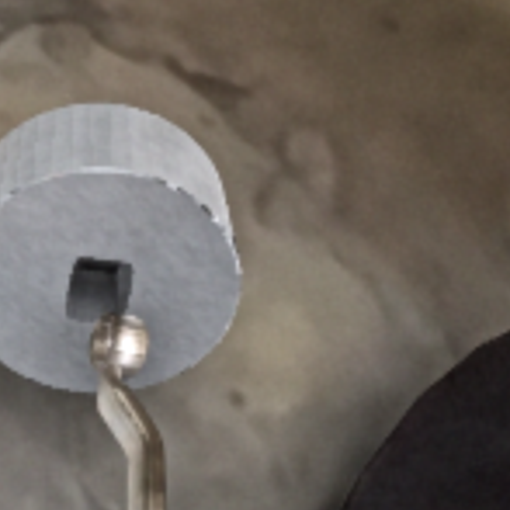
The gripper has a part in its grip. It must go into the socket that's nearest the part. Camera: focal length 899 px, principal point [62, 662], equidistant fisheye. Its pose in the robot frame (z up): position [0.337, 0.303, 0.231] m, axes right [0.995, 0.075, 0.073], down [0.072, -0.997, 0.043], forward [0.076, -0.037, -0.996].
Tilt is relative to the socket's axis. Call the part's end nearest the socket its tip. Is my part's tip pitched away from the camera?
No.
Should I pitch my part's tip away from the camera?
Yes.
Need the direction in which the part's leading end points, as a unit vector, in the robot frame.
[-0.04, 0.96, -0.29]
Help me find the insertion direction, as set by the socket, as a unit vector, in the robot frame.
[0.00, 0.84, -0.54]
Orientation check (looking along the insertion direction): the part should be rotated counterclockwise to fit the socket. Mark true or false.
True
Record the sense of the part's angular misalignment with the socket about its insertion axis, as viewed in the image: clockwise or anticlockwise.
clockwise
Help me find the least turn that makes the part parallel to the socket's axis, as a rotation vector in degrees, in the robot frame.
[-16, -1, -2]
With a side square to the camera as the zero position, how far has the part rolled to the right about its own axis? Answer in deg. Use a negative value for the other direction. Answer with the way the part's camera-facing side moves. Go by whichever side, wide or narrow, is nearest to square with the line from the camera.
27
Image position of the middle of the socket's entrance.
[98, 292]
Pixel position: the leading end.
[115, 318]
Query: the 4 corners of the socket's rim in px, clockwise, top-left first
[73, 255], [136, 264], [122, 326], [62, 319]
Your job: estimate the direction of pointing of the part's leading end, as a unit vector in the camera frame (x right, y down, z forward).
[0.01, -0.97, 0.25]
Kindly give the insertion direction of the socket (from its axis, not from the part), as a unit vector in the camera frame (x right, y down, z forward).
[0.02, -0.86, 0.50]
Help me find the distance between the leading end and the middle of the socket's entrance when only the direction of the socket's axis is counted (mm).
8.7 mm
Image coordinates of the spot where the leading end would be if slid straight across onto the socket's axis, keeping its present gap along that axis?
[99, 320]
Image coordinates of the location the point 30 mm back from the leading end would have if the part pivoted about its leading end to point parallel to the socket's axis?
[119, 436]
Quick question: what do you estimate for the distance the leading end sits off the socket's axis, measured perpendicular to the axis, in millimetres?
2.9 mm
